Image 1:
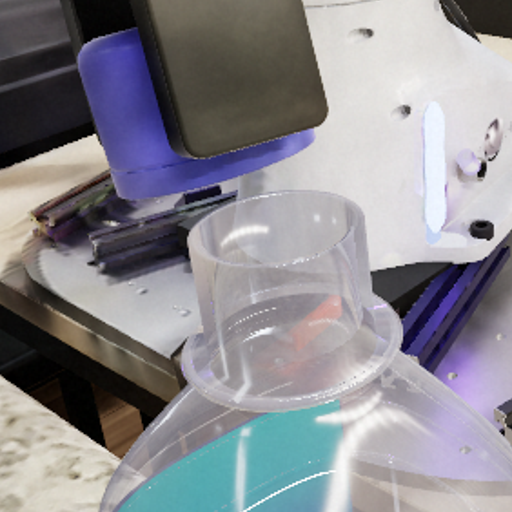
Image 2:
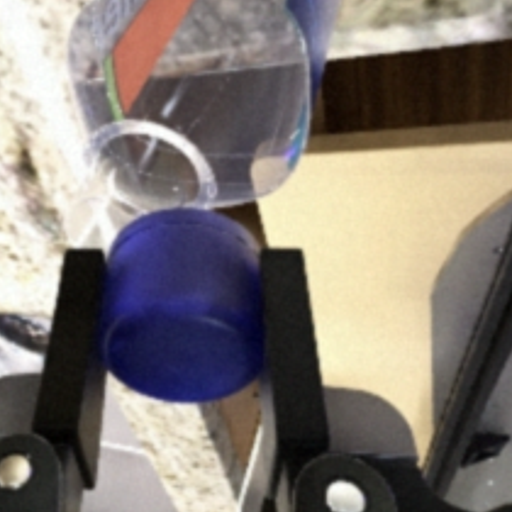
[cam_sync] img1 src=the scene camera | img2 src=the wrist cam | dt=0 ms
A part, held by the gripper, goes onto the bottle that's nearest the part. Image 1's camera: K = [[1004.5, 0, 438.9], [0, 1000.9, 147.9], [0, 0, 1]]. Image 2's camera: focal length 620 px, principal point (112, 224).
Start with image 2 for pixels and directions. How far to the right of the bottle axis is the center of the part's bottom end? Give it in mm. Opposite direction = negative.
14.9
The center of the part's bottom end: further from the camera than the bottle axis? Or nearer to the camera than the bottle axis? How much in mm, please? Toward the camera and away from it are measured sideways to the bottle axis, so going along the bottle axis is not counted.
Nearer, 6.2 mm
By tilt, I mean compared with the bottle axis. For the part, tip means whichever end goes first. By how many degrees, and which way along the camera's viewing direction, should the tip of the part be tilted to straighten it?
7.7° toward the camera
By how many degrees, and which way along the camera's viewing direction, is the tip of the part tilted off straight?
7.7° away from the camera
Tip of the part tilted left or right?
Left
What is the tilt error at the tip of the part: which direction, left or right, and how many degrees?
Left, 13.1°
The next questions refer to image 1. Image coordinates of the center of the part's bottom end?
(219, 165)
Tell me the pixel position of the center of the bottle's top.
(277, 226)
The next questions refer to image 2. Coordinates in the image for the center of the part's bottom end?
(184, 265)
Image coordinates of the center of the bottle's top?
(117, 236)
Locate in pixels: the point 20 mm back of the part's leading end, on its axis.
(182, 347)
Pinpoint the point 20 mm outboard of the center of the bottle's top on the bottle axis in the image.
(81, 309)
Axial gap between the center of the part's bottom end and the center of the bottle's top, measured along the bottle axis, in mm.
4.8 mm
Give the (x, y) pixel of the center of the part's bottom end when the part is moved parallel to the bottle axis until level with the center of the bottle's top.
(190, 248)
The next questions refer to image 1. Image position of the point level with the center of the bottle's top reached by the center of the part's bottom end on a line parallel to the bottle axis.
(223, 194)
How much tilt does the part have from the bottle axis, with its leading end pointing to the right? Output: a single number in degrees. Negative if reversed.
8.2
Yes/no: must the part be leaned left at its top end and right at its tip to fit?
no
